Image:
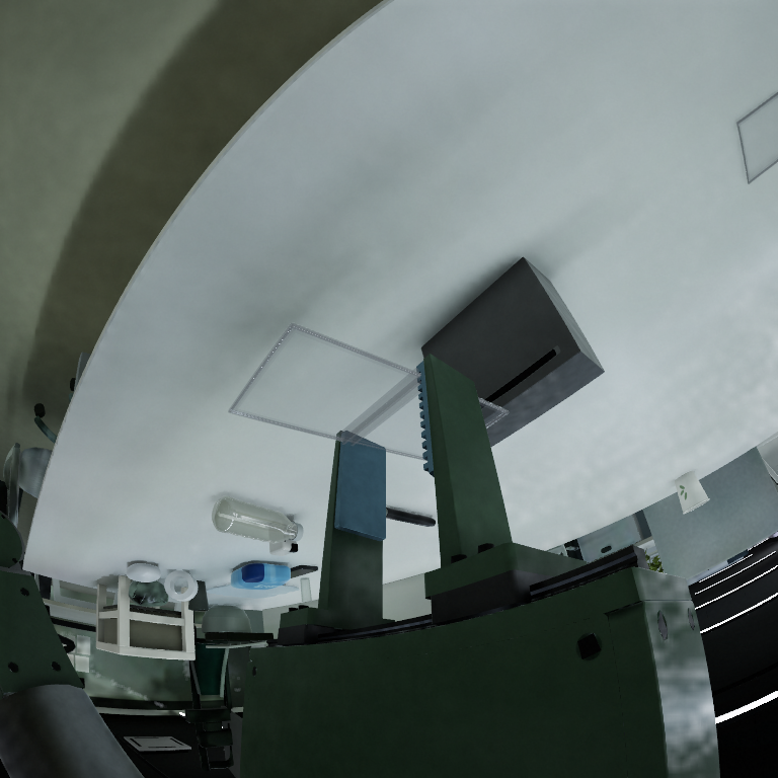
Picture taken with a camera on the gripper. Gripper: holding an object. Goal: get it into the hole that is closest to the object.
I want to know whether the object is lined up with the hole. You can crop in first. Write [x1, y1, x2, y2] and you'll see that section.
[240, 180, 720, 660]
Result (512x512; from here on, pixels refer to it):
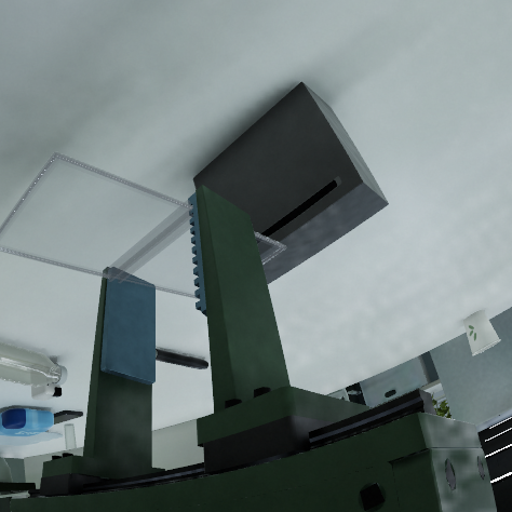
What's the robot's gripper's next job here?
Shift the object 0.032 m up in the image and 0.008 m toward the camera. Then guide it straight in.
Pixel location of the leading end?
(243, 275)
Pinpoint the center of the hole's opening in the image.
(290, 216)
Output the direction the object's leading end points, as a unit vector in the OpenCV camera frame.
[0.76, 0.26, 0.60]
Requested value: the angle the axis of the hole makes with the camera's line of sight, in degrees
39°
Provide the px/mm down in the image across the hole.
2.2
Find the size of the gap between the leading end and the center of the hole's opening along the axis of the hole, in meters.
0.006 m
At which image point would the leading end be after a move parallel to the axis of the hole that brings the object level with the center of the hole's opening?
(251, 278)
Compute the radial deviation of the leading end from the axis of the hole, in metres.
0.033 m
